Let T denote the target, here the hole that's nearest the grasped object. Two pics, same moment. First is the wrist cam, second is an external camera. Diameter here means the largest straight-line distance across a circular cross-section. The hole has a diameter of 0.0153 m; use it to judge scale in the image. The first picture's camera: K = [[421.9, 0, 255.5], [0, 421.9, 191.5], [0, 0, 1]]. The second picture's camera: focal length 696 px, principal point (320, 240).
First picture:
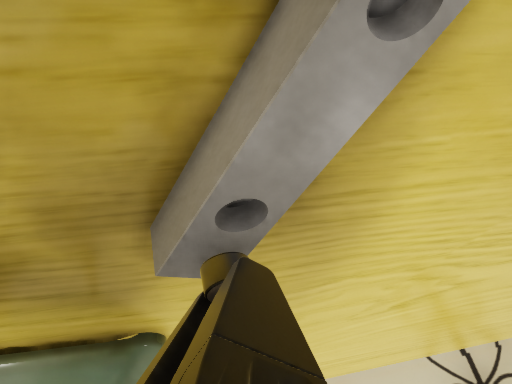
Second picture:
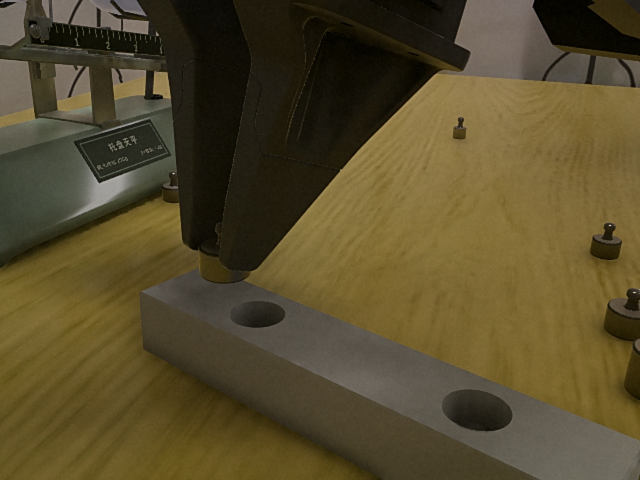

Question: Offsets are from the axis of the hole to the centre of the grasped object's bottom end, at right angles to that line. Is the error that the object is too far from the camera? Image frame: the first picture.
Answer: Yes
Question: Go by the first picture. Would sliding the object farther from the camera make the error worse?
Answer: Yes
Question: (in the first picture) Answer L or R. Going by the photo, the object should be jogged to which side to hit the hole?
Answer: R
